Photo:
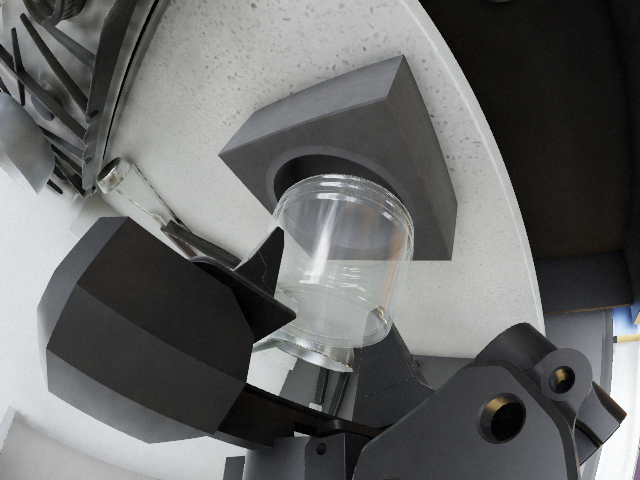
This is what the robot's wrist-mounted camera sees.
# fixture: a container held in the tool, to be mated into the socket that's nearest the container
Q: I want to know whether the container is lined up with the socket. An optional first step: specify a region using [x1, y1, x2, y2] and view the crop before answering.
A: [210, 90, 510, 390]
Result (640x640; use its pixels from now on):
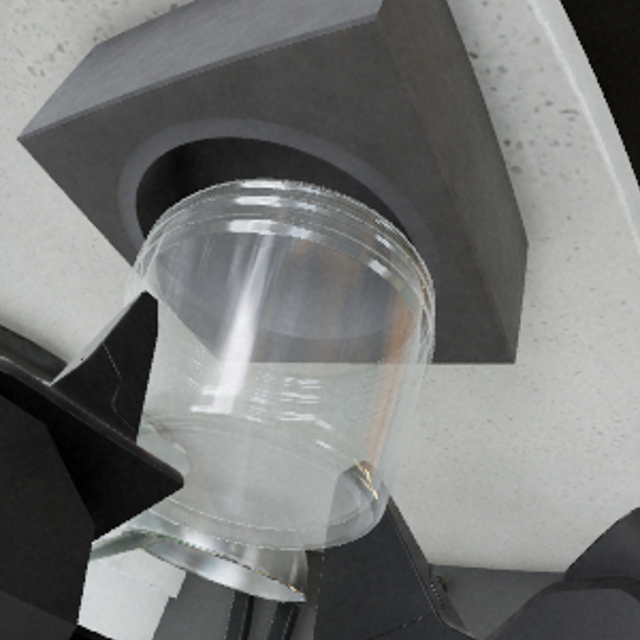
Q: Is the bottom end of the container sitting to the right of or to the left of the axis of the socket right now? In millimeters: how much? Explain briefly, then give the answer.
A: Leading end at [286, 293], socket at [271, 253]
Gap along the axis ≈ 8.4 mm
Pushed straight in, it lands at [294, 270]
Its miss has a component of 28.3 px right
Scale that way ≈ 3.47 px/mm
Offset = 28.3 / 3.47 = 8.2 mm
Answer: 8.2 mm right
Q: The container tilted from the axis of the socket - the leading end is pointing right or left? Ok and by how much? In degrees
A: 5 deg left
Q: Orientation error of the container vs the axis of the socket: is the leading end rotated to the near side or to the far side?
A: far side
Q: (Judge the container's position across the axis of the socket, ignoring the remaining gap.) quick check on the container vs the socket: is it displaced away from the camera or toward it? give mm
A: away from the camera, 3.6 mm
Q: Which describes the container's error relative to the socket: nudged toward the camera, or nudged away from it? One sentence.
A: It's nudged away from the camera.
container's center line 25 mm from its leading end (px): [268, 363]
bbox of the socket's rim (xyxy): [136, 137, 419, 339]
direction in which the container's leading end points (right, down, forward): [0.23, -0.75, 0.62]
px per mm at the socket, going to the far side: 2.1
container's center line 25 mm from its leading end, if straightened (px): [257, 367]
